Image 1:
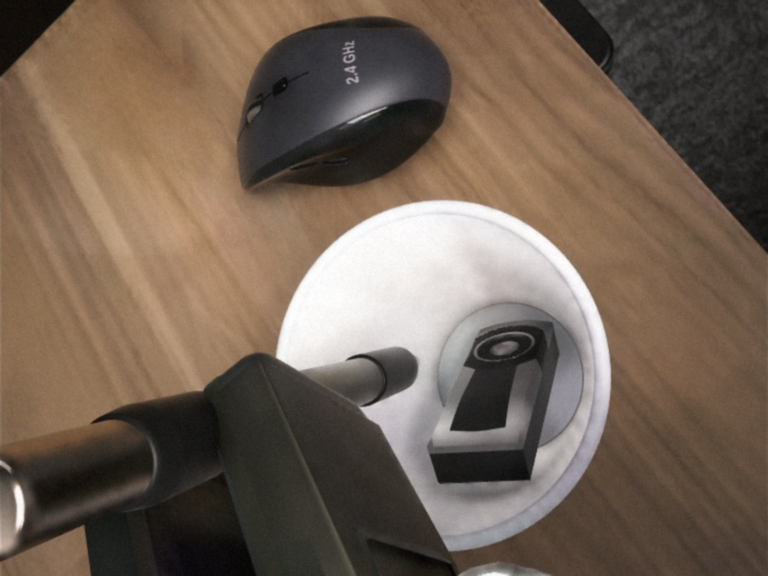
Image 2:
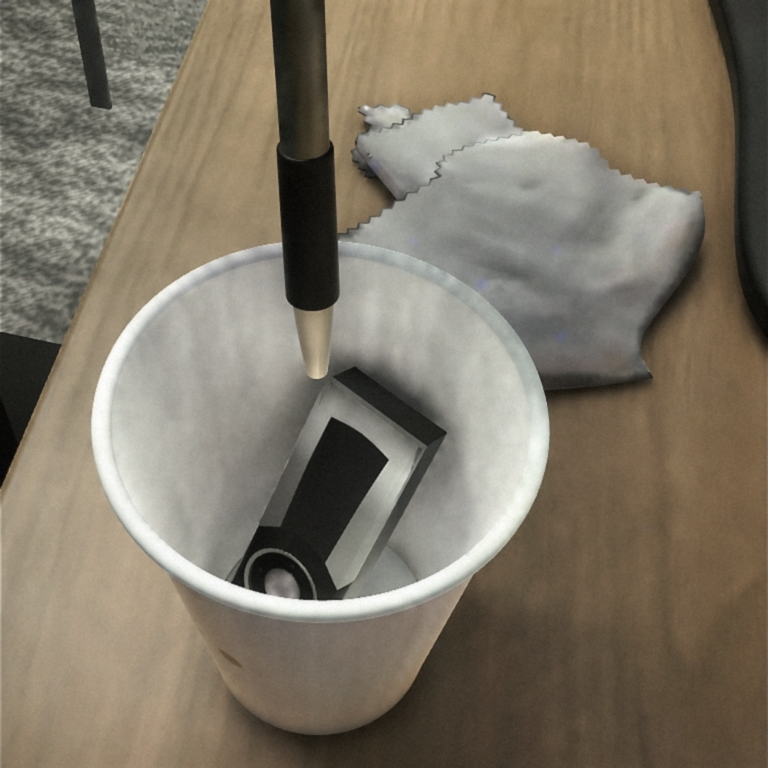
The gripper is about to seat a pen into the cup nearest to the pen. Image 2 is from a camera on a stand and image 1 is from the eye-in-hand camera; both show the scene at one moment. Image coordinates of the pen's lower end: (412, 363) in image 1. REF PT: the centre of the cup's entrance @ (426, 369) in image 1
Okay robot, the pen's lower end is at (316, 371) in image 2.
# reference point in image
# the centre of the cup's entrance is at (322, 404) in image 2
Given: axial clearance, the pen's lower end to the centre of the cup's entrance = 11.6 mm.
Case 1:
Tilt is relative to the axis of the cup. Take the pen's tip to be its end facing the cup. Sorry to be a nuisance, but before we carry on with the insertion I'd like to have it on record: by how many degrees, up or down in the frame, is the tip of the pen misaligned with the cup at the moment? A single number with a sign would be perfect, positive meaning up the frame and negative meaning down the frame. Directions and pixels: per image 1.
+5°
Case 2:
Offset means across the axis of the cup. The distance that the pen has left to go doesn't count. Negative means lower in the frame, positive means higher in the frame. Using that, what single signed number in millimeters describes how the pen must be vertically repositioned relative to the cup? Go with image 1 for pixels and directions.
-1 mm
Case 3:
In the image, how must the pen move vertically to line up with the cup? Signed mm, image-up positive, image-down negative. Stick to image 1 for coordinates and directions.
-1 mm
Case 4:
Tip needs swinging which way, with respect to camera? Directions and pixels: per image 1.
Toward the camera.
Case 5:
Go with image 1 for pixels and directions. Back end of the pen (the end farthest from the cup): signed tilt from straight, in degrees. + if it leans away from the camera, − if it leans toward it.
-10°
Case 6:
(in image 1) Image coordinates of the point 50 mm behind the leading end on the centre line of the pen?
(358, 381)
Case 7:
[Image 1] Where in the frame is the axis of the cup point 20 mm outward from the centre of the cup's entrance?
(398, 367)
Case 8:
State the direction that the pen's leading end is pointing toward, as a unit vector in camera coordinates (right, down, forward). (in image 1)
[0.22, 0.04, 0.97]
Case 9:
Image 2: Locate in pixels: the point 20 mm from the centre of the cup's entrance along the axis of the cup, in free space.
(323, 341)
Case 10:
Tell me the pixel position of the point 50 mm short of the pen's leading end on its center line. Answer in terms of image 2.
(304, 138)
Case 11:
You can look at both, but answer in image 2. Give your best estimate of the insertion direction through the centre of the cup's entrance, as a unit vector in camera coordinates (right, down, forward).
[-0.05, 0.58, 0.81]
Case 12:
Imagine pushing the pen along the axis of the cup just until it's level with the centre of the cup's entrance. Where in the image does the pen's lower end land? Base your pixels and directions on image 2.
(316, 406)
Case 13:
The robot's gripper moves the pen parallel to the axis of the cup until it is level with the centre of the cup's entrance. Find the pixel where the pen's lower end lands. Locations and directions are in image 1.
(427, 364)
